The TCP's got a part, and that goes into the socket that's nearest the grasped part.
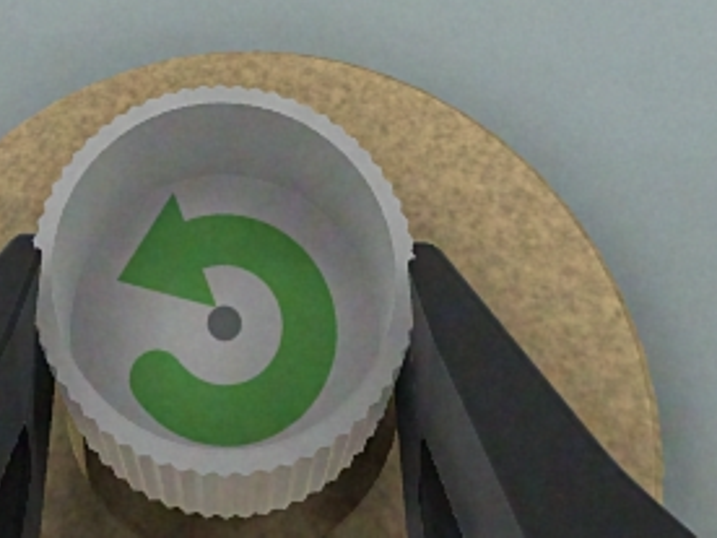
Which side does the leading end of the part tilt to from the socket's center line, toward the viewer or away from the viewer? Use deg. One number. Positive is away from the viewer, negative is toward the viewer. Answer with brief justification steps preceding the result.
If it were straight, the part would be seen about 27° from end-on
It's seen about 18° from end-on
Its top leans 27 - 18 = 9° toward the viewer, so its leading end points away from the viewer
Final answer: 9

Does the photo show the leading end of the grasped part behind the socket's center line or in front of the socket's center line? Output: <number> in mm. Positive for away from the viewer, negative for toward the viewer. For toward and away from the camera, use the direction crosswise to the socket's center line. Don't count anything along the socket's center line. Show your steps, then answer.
Leading end at x=224, y=329, socket at x=230, y=374
Gap along the axis ≈ 8.4 mm
Pushed straight in, it lands at x=233, y=371
Its miss has a component of 2.2 px away from the viewer
Scale that way ≈ 10.45 px/mm
Offset = 2.2 / 10.45 = 0.2 mm
Final answer: 0.2

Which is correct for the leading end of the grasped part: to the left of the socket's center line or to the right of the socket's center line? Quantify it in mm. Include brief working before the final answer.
Leading end at x=224, y=329, socket at x=230, y=374
Gap along the axis ≈ 8.4 mm
Pushed straight in, it lands at x=233, y=371
Its miss has a component of 3.4 px to the right
Scale that way ≈ 10.4 px/mm
Offset = 3.4 / 10.4 = 0.3 mm
Final answer: Right, 0.3 mm

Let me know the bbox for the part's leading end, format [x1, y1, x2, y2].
[58, 171, 393, 520]

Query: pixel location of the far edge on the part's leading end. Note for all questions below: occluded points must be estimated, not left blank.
x=191, y=173

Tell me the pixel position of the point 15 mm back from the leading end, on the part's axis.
x=222, y=269

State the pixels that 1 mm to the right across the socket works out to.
10.4
